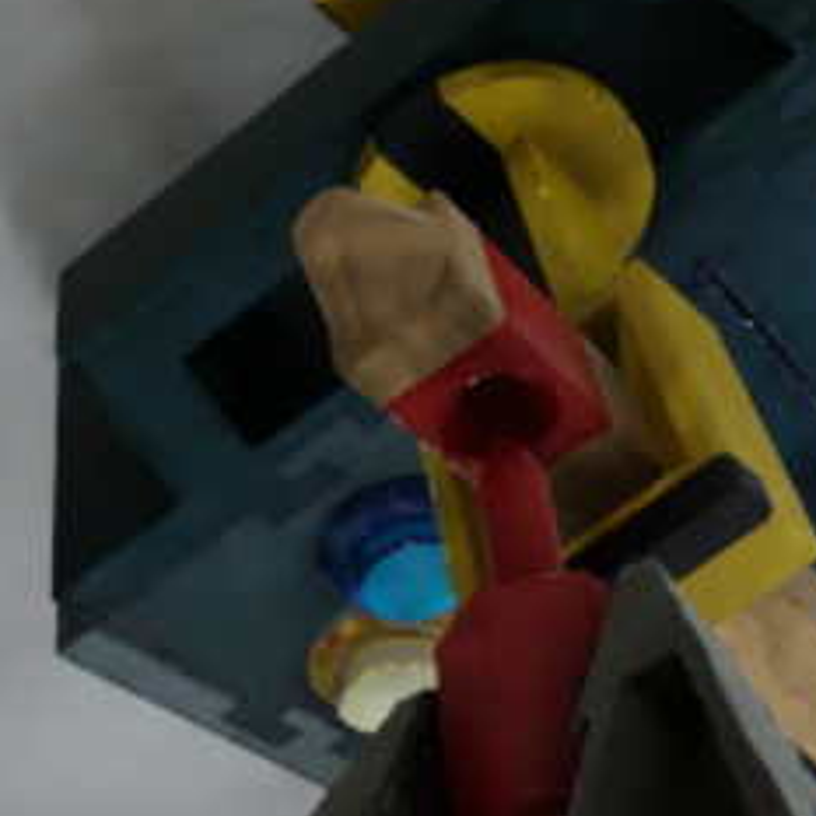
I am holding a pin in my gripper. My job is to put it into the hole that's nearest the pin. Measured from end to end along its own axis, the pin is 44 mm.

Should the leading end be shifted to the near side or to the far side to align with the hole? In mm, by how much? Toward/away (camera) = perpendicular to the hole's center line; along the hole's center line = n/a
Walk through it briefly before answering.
Leading end at [505, 447], hole at [499, 417]
Gap along the axis ≈ 2.2 mm
Pushed straight in, it lands at [501, 432]
Its miss has a component of 14.3 px to the far side
Scale that way ≈ 6.81 px/mm
Offset = 14.3 / 6.81 = 2.1 mm
So: 2.1 mm to the near side
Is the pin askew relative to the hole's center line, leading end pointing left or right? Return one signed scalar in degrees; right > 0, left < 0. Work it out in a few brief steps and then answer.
Leading end at [505, 447]
30 mm back along its center line: [549, 705]
If it were straight, that would be at [576, 694]
The difference has a component of 29.2 px left
At about 11.68 px/mm, that's 29.2 / 11.68 = 2.5 mm
Its back end leans asin(2.5 / 30) = 5° that way, so its leading end points right
So: +5
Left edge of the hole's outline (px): [444, 433]
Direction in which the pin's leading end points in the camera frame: [-0.14, -0.65, 0.74]
